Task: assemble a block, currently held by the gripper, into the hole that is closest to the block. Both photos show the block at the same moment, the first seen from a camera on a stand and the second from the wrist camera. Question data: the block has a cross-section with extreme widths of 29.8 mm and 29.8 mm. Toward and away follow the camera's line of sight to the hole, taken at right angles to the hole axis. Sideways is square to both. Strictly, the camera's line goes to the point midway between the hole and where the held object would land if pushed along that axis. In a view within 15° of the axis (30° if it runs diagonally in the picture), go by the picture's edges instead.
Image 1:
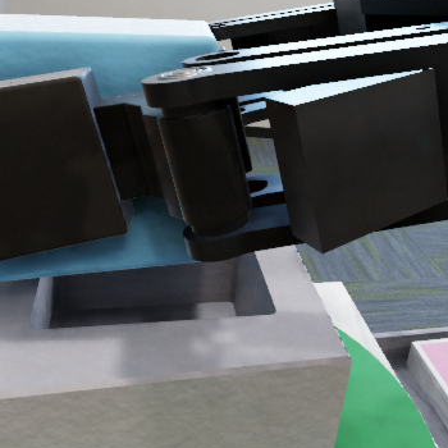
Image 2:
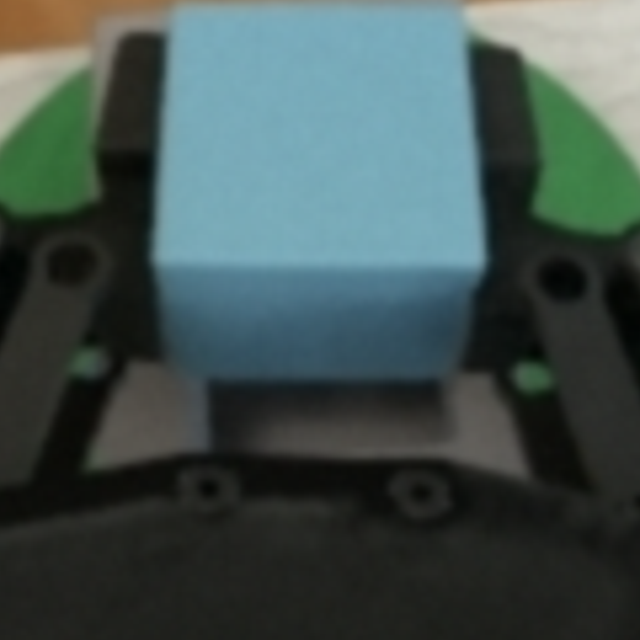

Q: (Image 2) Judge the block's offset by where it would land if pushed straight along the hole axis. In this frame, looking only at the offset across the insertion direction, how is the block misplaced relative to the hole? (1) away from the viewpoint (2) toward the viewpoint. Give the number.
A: 1

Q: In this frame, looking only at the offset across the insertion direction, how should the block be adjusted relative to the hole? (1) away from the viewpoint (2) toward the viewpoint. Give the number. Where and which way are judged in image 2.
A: 2

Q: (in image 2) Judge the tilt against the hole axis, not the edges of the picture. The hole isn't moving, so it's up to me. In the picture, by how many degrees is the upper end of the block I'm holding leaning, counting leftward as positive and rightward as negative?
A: -6°

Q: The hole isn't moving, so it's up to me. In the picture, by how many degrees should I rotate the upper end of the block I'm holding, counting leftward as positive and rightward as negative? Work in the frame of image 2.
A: 6°

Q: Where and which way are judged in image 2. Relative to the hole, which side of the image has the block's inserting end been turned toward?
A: Left

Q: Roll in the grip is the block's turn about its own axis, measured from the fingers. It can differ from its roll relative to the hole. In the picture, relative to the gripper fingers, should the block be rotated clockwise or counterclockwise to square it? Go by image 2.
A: It should be rotated clockwise.

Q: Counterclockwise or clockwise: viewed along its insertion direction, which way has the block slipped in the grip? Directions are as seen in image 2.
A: It has slipped counterclockwise in the grip.

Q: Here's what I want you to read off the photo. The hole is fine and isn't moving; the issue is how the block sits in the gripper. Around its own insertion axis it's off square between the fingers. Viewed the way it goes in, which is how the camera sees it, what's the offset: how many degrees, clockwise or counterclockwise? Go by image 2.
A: 2 degrees counterclockwise

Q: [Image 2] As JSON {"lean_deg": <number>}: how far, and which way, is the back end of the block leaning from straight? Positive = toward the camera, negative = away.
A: {"lean_deg": -7}

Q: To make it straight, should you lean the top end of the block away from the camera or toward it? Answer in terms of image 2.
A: toward

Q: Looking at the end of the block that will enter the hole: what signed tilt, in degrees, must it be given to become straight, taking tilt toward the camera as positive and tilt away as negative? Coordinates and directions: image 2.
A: -7°

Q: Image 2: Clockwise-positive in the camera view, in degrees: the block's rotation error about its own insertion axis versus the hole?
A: 4°

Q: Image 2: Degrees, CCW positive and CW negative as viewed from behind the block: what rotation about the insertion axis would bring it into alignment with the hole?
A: 4°

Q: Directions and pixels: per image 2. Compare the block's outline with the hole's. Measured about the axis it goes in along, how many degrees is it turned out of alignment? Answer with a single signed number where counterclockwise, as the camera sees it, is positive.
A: -4 degrees
